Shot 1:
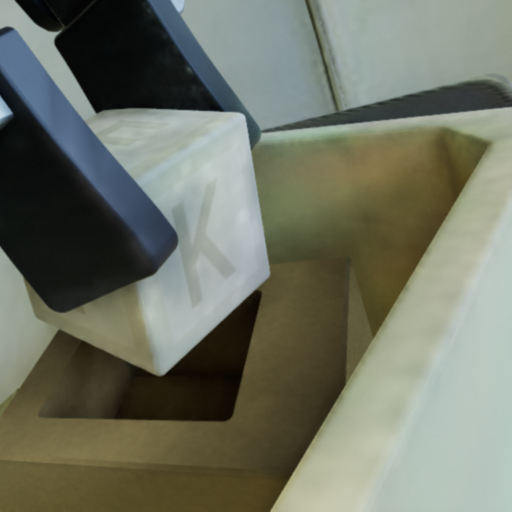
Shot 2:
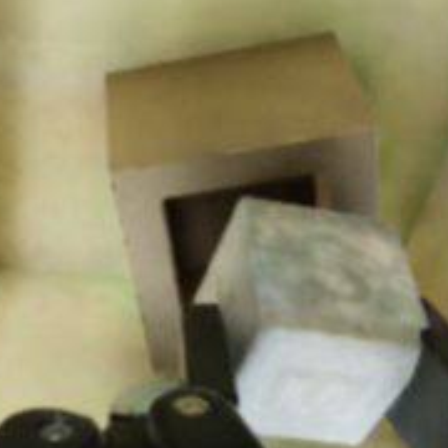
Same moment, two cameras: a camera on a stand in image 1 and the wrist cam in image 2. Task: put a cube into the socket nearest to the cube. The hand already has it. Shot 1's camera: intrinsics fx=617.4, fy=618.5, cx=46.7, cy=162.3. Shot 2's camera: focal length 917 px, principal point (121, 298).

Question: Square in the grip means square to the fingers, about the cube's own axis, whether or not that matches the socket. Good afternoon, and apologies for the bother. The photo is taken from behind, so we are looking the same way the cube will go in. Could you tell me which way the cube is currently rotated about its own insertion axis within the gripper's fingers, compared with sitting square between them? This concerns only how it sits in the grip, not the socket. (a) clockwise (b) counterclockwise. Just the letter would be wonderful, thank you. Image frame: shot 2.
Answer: a

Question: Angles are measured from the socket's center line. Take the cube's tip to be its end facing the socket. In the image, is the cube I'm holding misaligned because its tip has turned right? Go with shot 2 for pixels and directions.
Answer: Yes

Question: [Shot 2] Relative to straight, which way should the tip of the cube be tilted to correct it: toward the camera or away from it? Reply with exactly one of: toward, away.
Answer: away

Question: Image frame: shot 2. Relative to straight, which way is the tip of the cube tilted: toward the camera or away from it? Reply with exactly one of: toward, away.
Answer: toward

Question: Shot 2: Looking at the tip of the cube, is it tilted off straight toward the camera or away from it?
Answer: Toward

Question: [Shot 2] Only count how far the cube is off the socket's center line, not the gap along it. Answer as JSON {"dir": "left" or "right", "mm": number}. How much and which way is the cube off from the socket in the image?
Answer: {"dir": "right", "mm": 6}

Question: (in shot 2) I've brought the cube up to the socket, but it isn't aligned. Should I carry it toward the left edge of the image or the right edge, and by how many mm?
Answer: The left edge, 6 mm

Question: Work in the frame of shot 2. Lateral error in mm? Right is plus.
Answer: 6 mm

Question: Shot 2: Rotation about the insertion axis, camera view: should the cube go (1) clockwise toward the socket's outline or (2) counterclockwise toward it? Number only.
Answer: 2
